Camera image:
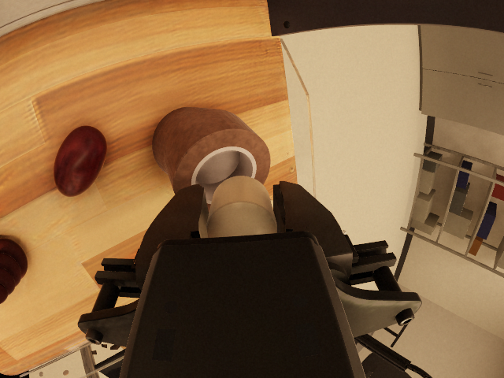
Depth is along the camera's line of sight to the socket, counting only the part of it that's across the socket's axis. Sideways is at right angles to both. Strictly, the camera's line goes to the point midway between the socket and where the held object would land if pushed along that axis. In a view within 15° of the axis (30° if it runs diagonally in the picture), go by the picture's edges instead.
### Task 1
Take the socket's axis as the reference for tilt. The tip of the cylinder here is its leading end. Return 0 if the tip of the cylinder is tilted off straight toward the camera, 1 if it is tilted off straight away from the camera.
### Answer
1

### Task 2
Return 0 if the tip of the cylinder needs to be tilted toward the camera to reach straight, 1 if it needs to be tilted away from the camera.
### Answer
0

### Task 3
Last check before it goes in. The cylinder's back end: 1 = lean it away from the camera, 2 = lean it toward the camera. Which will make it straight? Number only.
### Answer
1

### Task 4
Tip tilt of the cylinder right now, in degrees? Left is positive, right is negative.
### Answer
-13°

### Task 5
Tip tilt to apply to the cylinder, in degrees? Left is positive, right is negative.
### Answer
+13°

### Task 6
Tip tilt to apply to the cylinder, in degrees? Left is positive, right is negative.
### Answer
+13°
